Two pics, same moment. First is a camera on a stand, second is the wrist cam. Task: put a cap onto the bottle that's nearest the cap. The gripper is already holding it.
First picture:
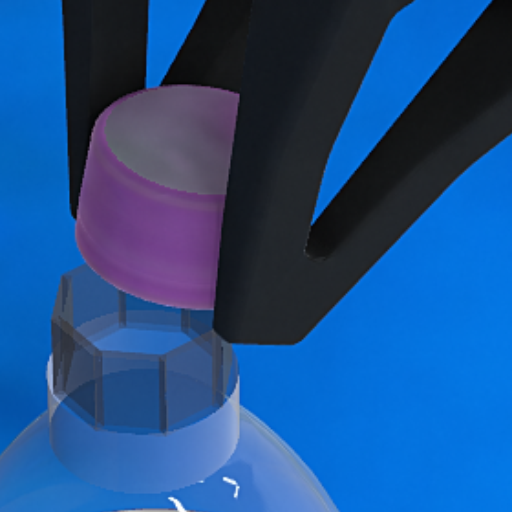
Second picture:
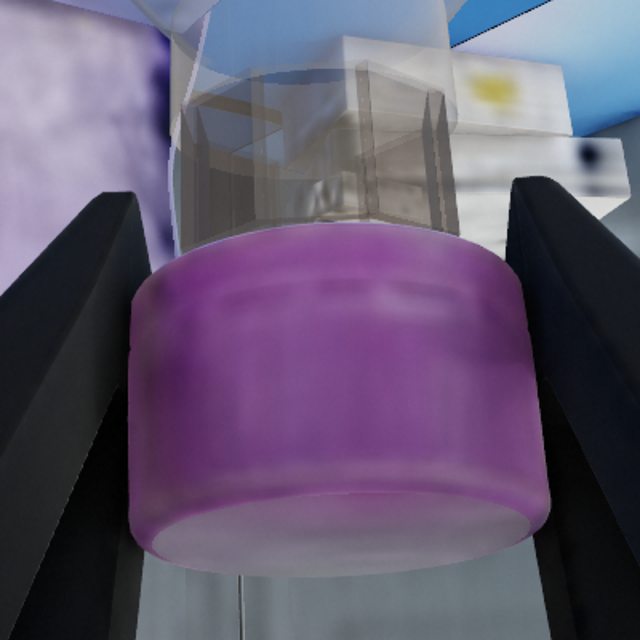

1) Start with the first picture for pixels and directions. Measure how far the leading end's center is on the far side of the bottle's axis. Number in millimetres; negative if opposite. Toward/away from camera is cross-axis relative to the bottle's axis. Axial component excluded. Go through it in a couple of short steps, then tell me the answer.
The first picture: leading end at (186,246), bottle at (141,303)
The second picture: leading end at (325,308), bottle at (321,257)
Let g be the gap along the axis, d the offset away from the first picture's camera, and s the offset to the right in the first picture
s ≈ 6.2 mm
In the first picture it looks 7.5 mm out along the axis: 0.77 g + 0.64 d = 7.5
In the second picture it looks 3.9 mm out along the axis: 0.96 g - 0.16 d - 0.22 s = 3.9
Solving: g = 6.2 mm, d = 4.3 mm
Answer: 4.3
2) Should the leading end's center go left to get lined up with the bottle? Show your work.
Leading end at (186,246), bottle at (141,303)
Gap along the axis ≈ 6.2 mm
Pushed straight on, it lands at (187,282)
Its miss has a component of 46.1 px right
Scale that way ≈ 7.44 px/mm
Offset = 46.1 / 7.44 = 6.2 mm
Answer: Yes
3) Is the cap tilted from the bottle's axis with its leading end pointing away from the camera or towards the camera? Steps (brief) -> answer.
If it were straight, the cap would be seen about 51° from end-on
It's seen about 56° from end-on
Its rear end leans 56 - 51 = 5° away from the camera, so its leading end points towards the camera
Answer: Towards
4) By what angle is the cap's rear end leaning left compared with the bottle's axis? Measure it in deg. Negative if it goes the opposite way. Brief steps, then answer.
Leading end at (186,246)
10 mm back along its center line: (195,184)
If it were straight, that would be at (185,187)
The difference has a component of 10.1 px right
At about 7.52 px/mm, that's 10.1 / 7.52 = 1.3 mm
Its rear end leans asin(1.3 / 10) = 7° that way, so its leading end points left
Answer: -7
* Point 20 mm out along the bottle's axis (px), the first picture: (138,186)
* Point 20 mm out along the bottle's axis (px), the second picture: (336,505)
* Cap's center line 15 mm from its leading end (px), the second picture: (338,510)
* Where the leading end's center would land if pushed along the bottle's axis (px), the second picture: (320,231)
